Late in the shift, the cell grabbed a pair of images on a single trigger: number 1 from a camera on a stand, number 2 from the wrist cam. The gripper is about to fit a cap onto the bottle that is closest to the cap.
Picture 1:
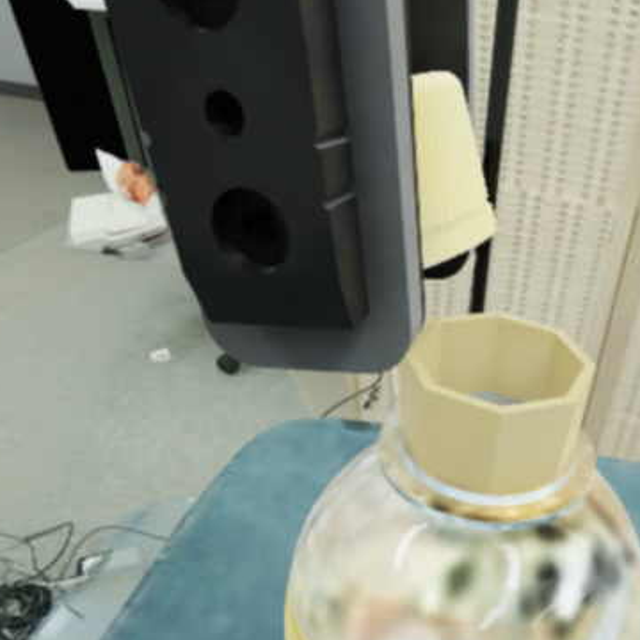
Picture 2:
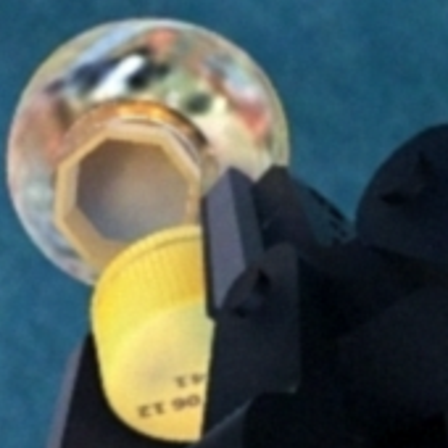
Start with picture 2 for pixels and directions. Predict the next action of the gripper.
Swing the cap's tail end 15.9 degrees to the left and 16.2 degrees nearer to the camera, pivoting on its leading end. Shift the cap 13 mm to the left and 12 mm nearer to the camera. Then push it straight on.
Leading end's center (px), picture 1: (381, 260)
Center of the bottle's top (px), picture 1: (500, 356)
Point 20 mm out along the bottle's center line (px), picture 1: (523, 189)
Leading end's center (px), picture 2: (186, 304)
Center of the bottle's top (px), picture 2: (125, 202)
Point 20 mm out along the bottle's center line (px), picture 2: (110, 234)
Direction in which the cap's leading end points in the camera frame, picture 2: [-0.22, -0.65, 0.73]
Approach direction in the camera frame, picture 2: [-0.01, -0.38, 0.93]
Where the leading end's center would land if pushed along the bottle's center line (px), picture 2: (187, 288)
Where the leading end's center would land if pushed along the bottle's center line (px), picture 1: (382, 316)
